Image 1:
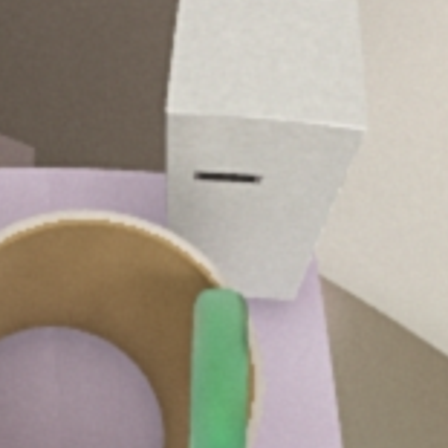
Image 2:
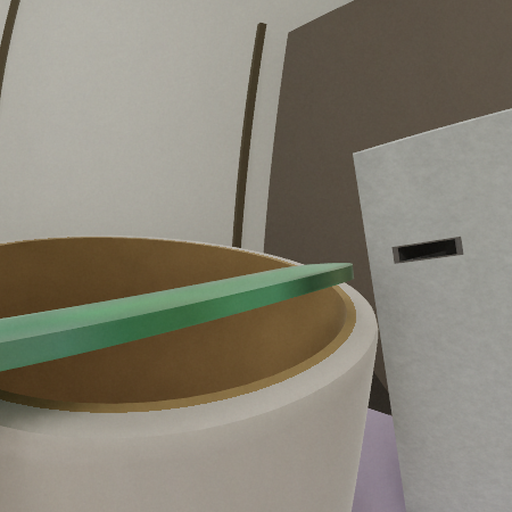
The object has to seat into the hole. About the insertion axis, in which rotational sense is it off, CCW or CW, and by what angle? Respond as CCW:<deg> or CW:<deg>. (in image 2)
CW:4
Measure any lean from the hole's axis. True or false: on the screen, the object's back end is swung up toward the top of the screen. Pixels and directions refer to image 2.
False
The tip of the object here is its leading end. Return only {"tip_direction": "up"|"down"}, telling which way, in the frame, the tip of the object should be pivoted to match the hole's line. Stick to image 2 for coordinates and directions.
{"tip_direction": "down"}
